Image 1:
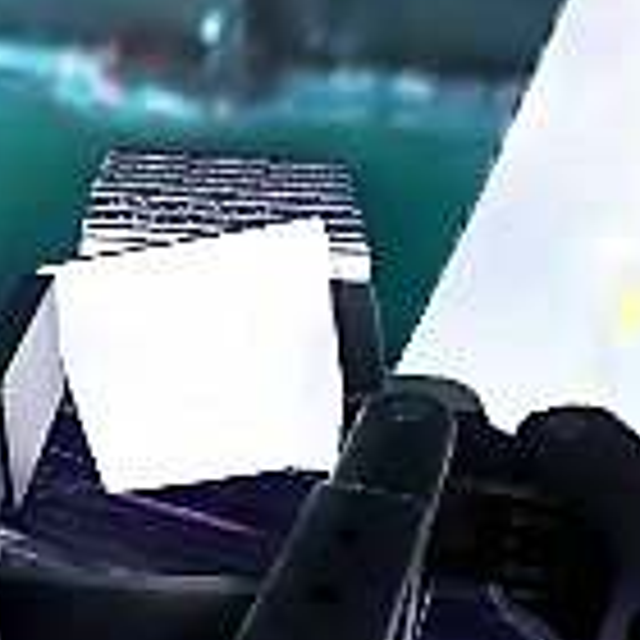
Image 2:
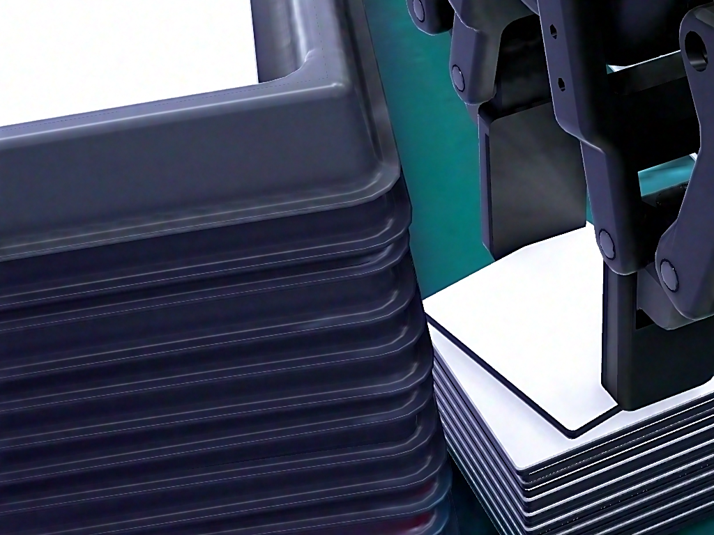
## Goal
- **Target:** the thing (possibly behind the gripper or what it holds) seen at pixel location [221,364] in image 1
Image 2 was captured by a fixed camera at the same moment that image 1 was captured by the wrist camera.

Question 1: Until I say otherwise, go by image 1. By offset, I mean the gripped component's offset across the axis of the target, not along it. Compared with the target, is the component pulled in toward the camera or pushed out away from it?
Pulled in

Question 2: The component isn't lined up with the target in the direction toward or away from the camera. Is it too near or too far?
Too near

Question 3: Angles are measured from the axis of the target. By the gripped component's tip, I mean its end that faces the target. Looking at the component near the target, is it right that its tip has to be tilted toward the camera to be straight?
Yes

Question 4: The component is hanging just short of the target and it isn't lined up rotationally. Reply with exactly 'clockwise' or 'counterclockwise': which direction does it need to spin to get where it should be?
clockwise

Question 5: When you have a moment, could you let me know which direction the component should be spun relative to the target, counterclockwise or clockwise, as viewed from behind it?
Clockwise

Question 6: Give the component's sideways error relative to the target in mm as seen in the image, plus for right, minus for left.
-2.4 mm

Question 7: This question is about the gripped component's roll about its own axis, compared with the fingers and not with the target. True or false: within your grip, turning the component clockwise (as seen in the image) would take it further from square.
False
